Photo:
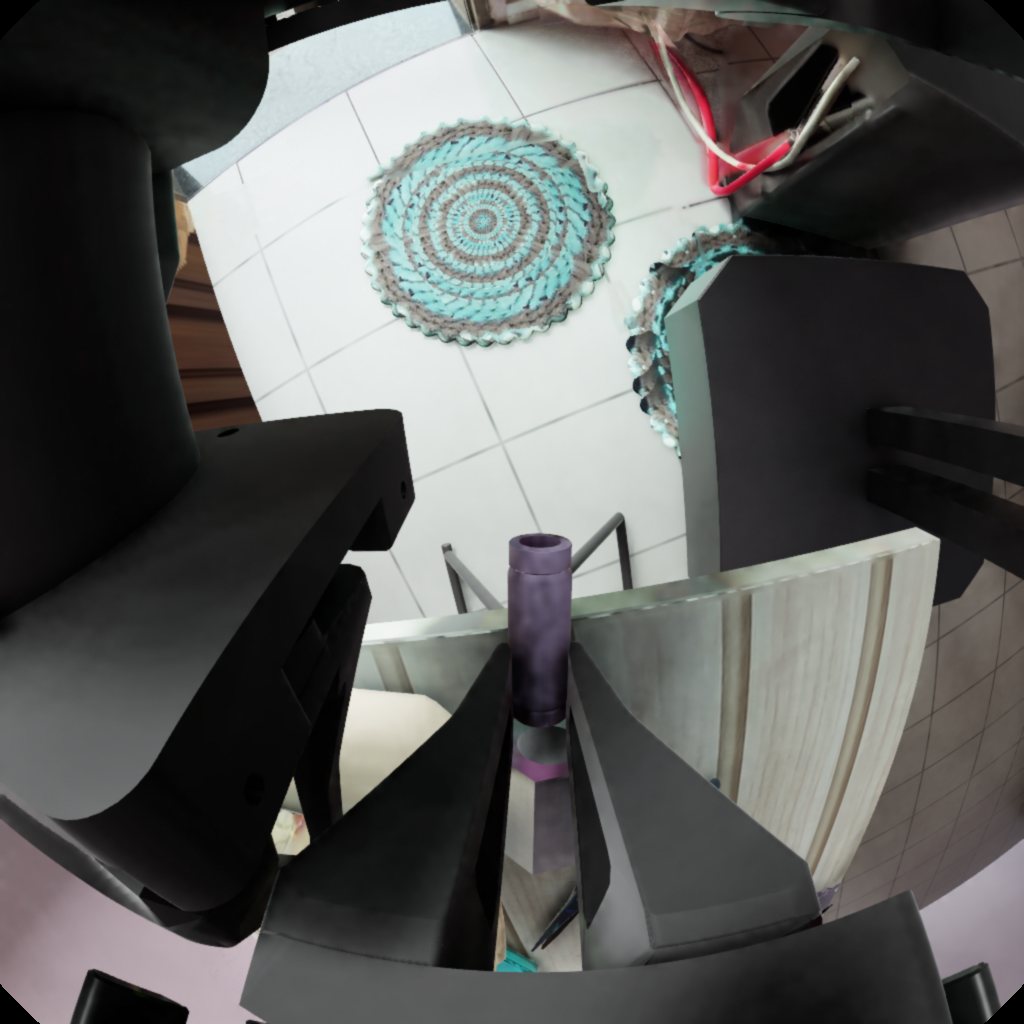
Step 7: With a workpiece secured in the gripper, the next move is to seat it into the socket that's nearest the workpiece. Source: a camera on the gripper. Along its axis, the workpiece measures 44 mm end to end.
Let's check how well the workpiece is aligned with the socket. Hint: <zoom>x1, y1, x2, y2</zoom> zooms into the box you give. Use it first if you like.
<zoom>400, 500, 700, 800</zoom>
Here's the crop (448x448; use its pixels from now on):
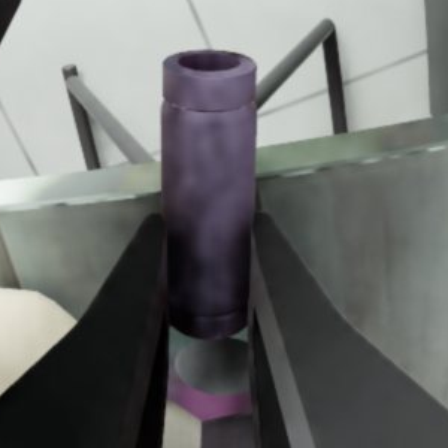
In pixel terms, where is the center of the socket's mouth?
[221, 363]
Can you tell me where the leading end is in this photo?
[208, 316]
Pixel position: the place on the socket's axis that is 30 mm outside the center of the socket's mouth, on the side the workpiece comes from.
[226, 208]
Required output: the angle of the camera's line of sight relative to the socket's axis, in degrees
47.2
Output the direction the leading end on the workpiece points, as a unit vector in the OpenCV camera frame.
[0.02, 0.97, 0.25]
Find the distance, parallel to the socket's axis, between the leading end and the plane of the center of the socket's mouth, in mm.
6.1 mm
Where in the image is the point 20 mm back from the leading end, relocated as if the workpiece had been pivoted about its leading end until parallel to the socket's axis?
[210, 213]
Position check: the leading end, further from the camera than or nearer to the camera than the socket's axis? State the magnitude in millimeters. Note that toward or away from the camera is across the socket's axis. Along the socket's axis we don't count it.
4.9 mm further
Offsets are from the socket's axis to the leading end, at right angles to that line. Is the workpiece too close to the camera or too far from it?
Too far
